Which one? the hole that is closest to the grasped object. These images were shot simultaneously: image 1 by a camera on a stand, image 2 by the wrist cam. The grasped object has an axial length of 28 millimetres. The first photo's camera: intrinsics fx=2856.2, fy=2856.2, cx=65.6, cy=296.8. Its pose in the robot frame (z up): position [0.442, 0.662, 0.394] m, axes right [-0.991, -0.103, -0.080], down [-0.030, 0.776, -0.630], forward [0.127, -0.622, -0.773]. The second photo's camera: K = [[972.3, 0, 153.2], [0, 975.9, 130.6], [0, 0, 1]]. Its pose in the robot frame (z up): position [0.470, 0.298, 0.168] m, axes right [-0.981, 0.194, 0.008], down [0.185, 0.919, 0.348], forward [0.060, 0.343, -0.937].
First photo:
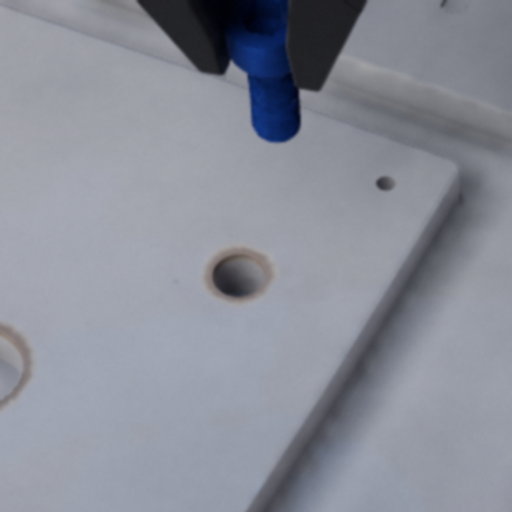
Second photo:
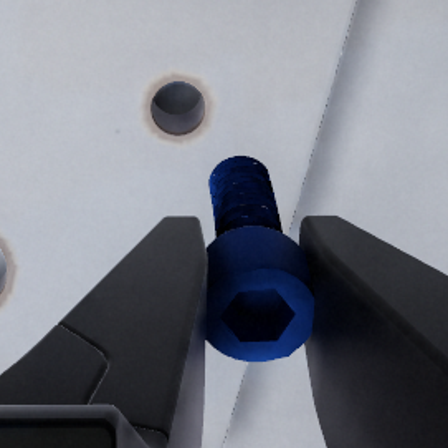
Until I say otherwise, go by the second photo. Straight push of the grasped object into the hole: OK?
Not yet. Tilt the grasped object's rear end 2.0 degrees right and 6.4 degrees to the near side, pivoting on its leading end. Shift the grasped object 7.2 mm left and 1.8 mm to the far side. Then push it straight in.
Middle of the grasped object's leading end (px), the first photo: [276, 123]
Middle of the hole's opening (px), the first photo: [238, 274]
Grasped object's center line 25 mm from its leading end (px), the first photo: [265, 27]
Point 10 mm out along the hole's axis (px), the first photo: [236, 237]
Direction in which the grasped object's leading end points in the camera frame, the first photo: [0.13, 0.54, 0.83]
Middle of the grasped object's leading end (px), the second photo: [239, 180]
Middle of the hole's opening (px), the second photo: [177, 108]
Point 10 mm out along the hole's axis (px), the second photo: [179, 129]
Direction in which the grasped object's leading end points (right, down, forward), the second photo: [0.01, -0.45, 0.89]
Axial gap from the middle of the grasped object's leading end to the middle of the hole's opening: 36.8 mm
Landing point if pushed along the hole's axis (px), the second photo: [219, 91]
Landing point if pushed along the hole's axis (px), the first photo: [281, 268]
